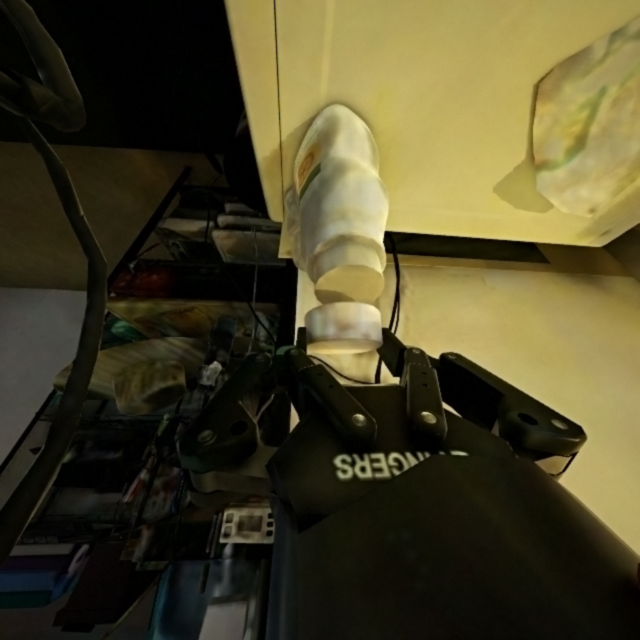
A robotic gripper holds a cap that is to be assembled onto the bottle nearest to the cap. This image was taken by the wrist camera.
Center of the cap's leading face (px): (341, 316)
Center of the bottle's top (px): (349, 290)
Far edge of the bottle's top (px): (350, 309)
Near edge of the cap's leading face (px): (338, 301)
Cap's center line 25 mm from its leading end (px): (343, 345)
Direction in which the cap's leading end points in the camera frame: [-0.02, -0.94, 0.33]
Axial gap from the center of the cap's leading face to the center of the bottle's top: 13.7 mm
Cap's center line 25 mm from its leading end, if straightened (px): (344, 343)
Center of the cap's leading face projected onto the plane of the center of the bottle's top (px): (340, 303)
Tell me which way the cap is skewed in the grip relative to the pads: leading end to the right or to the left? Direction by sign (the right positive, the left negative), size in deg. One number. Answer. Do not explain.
0
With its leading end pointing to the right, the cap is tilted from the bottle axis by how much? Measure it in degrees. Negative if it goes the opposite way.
3
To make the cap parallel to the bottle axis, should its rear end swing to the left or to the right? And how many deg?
Right, 3 degrees
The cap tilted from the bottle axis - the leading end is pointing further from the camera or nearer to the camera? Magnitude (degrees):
Nearer, 12 degrees
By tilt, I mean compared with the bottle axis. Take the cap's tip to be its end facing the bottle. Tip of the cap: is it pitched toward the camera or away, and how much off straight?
Toward, 12°
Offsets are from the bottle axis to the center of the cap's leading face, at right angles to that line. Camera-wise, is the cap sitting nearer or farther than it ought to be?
farther
